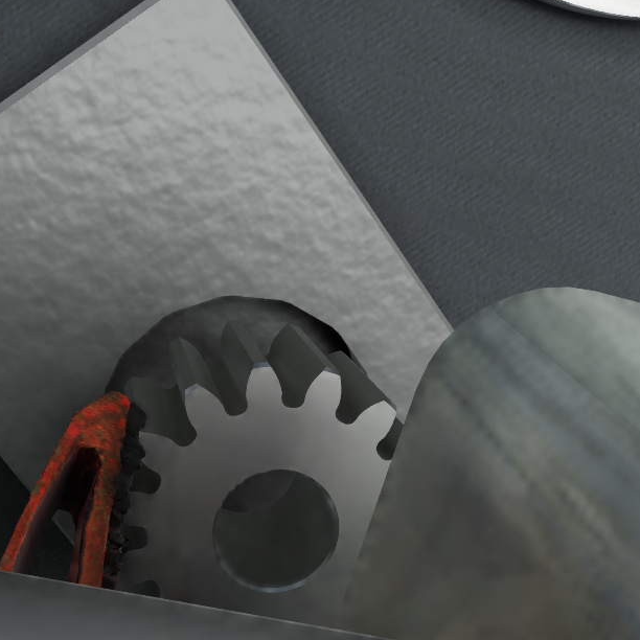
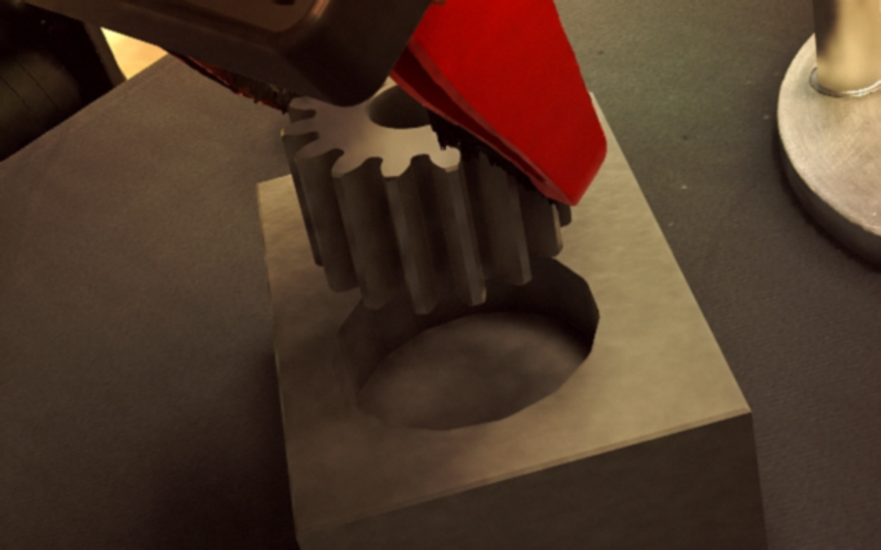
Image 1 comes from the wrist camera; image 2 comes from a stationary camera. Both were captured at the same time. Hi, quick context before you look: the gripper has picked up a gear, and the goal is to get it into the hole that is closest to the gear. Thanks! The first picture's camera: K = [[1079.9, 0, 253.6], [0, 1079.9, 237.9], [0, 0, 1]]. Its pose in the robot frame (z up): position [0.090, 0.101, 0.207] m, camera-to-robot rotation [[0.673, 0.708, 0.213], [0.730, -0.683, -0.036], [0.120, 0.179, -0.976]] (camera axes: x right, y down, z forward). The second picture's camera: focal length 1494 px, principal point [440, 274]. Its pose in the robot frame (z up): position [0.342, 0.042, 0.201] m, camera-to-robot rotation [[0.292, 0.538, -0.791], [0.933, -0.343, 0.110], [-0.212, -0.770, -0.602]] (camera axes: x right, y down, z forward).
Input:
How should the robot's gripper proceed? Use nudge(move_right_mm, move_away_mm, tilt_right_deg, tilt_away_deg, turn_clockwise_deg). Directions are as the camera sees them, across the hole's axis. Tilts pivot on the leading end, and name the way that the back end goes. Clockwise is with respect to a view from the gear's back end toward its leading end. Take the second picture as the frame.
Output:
nudge(-0.9, -2.9, -3, -1, 0)
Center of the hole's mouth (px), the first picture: [238, 433]
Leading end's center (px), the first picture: [246, 461]
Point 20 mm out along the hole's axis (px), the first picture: [252, 482]
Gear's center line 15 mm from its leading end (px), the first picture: [262, 500]
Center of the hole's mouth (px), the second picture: [463, 333]
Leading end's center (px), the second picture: [442, 233]
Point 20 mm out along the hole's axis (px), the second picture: [438, 240]
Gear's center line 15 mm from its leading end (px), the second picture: [426, 157]
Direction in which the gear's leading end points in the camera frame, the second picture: [0.16, 0.79, 0.59]
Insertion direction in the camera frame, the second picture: [0.21, 0.77, 0.60]
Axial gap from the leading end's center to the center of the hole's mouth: 19.1 mm
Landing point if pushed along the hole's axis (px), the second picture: [465, 321]
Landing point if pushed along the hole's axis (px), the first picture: [233, 416]

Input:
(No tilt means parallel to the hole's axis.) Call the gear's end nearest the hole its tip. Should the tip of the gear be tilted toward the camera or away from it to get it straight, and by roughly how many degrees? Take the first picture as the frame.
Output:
Toward the camera, 2°
